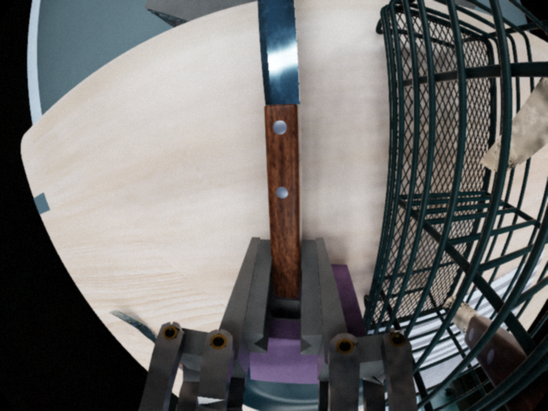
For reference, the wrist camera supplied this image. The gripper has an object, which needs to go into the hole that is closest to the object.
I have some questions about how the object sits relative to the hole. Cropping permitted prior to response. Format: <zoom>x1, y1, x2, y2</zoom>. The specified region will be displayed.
<zoom>230, 200, 370, 340</zoom>
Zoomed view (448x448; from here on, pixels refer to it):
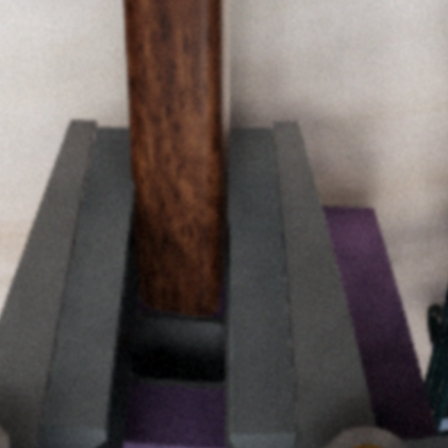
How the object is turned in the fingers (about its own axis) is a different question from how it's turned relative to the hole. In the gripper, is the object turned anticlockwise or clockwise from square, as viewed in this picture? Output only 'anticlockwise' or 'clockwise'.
clockwise
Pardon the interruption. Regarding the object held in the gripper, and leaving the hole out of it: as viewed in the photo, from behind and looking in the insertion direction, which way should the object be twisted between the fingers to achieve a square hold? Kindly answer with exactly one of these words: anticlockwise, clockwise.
anticlockwise
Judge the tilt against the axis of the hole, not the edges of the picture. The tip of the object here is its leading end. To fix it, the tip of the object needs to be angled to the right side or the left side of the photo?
It needs to be angled to the left side.
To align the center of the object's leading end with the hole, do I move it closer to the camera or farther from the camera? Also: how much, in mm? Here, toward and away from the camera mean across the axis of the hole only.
11 mm closer
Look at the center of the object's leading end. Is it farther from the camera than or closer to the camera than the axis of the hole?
farther
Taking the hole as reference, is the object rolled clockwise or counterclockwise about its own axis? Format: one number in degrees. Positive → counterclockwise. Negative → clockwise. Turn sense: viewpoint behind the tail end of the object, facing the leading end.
-11
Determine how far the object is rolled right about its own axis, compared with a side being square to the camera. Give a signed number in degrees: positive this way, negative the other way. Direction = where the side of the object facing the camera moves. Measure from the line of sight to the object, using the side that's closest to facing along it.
-14
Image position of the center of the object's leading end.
(182, 301)
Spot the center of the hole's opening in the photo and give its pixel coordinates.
(181, 349)
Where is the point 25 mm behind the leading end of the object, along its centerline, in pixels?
(181, 190)
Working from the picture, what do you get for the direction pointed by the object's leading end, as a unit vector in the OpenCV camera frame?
[0.04, 0.93, 0.37]
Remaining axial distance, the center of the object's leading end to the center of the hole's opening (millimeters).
1 mm
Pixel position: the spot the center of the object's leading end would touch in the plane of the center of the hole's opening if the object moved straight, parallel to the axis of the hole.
(182, 306)
